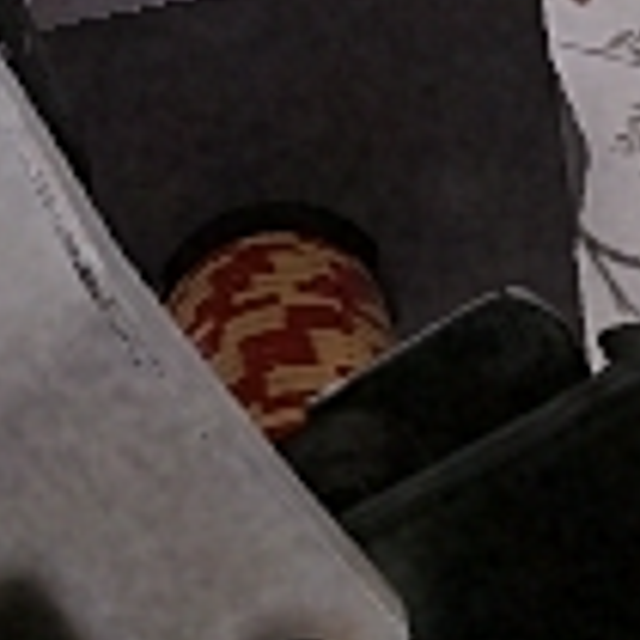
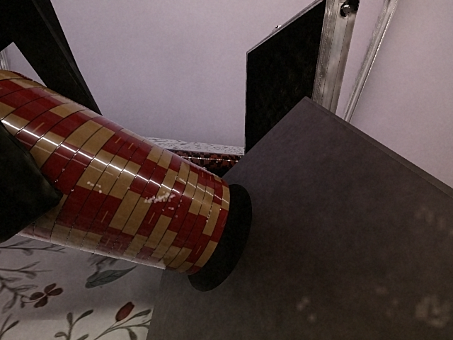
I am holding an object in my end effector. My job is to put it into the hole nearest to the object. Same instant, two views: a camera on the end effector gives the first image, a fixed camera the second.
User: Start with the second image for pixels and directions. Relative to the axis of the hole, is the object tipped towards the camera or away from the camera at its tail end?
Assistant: away

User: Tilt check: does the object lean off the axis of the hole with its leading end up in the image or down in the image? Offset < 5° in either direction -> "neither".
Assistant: neither
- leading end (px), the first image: (275, 332)
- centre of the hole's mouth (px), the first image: (277, 315)
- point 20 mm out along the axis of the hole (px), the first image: (285, 370)
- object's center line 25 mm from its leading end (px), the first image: (291, 414)
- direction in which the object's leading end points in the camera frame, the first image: [-0.13, -0.33, 0.93]
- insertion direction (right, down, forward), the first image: [-0.10, -0.27, 0.96]
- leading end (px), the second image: (202, 221)
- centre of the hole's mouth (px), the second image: (215, 229)
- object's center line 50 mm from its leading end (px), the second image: (62, 167)
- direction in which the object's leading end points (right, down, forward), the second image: [0.81, 0.44, 0.39]
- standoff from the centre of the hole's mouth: 0.7 cm
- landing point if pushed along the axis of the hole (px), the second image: (216, 227)
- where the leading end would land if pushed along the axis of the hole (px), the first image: (272, 313)

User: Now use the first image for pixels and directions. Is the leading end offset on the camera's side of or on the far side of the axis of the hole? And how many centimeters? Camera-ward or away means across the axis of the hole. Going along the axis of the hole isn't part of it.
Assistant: camera's side, 0.1 cm
